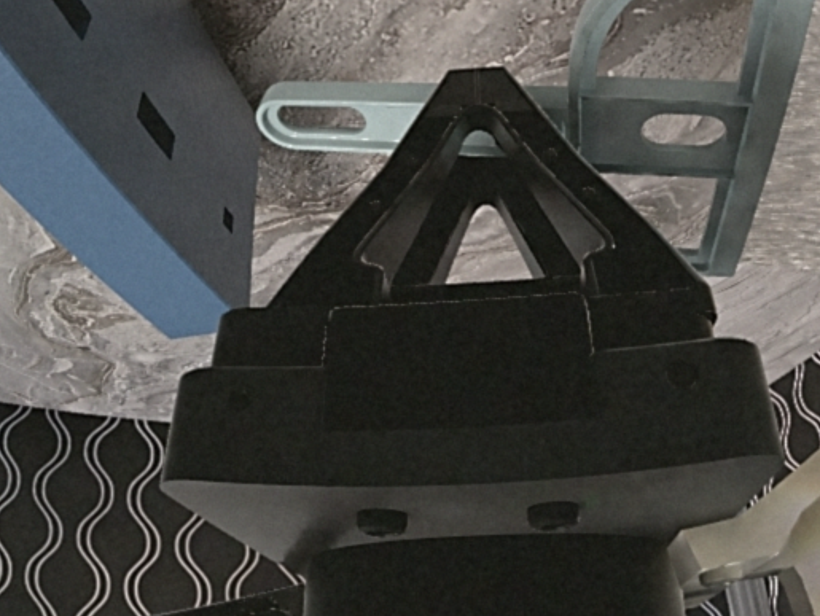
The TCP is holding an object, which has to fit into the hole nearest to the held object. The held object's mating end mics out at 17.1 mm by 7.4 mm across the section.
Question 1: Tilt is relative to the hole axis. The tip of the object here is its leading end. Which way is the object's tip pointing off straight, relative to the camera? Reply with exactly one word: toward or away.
away

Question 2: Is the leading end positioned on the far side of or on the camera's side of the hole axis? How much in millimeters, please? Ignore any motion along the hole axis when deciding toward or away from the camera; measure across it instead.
4.0 mm to the camera's side

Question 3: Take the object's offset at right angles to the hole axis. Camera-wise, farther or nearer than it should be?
Nearer

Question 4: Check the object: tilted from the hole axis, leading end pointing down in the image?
no

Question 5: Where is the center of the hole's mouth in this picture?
(156, 126)

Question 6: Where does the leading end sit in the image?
(262, 115)

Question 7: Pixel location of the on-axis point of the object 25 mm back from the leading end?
(354, 118)

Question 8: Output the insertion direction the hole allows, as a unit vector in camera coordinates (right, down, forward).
[-0.97, 0.21, 0.08]

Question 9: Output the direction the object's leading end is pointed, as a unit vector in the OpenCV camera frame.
[-0.98, -0.04, 0.21]

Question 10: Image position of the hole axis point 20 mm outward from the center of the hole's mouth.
(222, 109)

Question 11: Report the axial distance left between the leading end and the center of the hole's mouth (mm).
31.8

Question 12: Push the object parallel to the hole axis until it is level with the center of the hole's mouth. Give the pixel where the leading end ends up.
(153, 142)

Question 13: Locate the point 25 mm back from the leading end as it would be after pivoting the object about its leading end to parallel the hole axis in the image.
(356, 92)
